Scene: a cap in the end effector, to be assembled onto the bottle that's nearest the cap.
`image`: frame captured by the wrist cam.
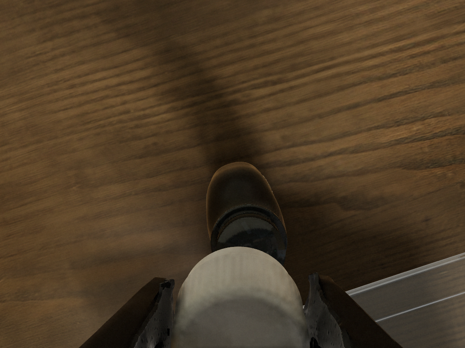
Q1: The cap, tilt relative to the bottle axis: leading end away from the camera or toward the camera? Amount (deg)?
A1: 8° toward
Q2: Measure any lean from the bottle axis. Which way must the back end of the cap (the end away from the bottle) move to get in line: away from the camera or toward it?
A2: Toward it
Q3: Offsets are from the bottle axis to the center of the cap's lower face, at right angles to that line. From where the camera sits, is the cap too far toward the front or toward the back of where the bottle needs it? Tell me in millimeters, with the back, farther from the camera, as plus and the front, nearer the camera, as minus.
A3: +1.6 mm
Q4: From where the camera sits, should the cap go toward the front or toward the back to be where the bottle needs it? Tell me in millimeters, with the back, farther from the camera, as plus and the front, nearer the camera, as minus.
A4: -1.6 mm
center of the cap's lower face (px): (238, 298)
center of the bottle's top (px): (250, 253)
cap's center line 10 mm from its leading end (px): (239, 320)
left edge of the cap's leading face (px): (182, 302)
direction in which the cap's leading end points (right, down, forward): [0.00, -0.22, 0.98]
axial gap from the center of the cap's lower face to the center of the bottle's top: 33.4 mm
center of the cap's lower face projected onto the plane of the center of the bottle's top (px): (237, 259)
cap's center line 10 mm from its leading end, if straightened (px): (239, 315)
